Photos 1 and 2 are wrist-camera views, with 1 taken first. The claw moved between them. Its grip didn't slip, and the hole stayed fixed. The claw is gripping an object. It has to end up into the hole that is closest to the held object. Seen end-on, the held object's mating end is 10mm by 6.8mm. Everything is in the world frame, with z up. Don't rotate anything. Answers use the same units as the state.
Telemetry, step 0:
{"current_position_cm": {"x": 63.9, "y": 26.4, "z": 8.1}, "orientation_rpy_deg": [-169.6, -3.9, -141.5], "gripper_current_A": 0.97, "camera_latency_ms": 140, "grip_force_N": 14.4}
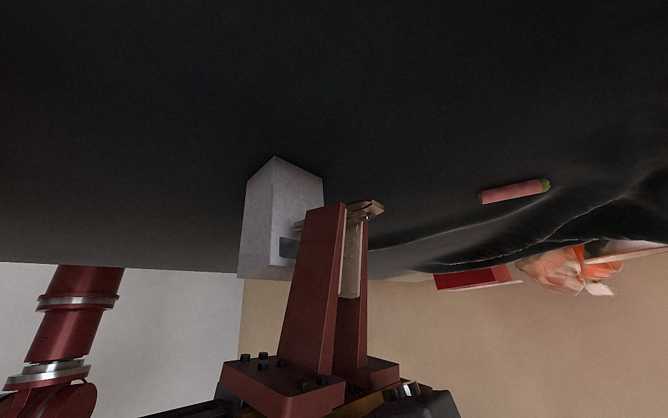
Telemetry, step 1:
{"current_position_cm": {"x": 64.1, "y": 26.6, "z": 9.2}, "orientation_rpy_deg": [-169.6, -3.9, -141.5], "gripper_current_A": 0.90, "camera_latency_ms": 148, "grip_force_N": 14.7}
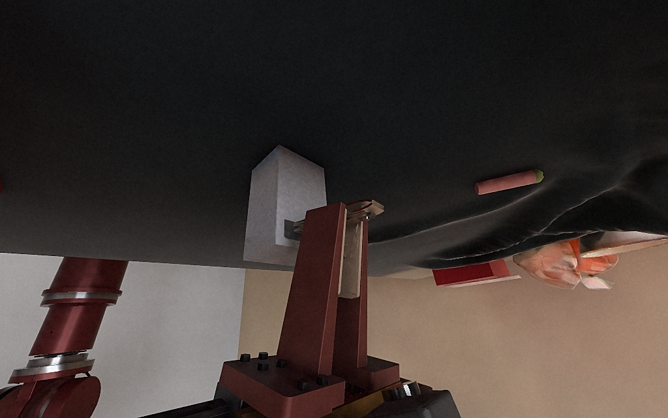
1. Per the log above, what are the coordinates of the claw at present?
{"x": 64.1, "y": 26.6, "z": 9.2}

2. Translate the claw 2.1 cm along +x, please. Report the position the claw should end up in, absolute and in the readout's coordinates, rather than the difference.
{"x": 66.2, "y": 26.6, "z": 9.2}

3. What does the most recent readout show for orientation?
[-169.6, -3.9, -141.5]
